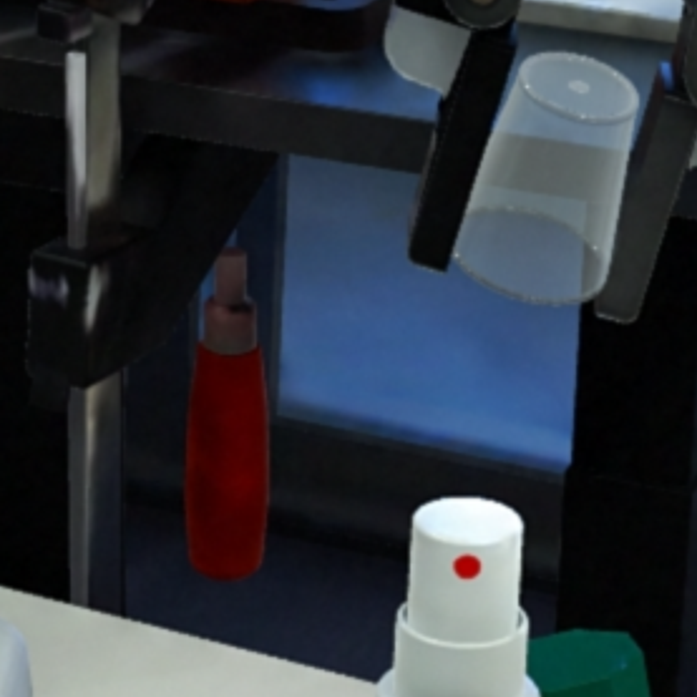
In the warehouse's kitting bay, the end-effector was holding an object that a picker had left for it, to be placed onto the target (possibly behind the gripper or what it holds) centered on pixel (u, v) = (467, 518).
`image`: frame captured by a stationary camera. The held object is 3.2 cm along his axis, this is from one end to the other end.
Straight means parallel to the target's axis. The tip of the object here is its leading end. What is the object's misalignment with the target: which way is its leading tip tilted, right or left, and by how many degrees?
Left, 11.3 degrees
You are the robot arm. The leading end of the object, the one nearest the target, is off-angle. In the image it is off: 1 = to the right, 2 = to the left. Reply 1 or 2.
2
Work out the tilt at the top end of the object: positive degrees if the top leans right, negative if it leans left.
+11.3°
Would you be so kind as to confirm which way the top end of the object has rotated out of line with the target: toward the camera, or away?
Toward
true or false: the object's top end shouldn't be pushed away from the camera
false
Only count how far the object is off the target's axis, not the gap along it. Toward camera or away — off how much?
5 mm away from the camera.
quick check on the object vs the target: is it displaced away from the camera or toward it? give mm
away from the camera, 5 mm
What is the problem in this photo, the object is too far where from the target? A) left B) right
B
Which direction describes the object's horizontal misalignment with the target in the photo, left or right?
Right
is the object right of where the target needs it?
yes
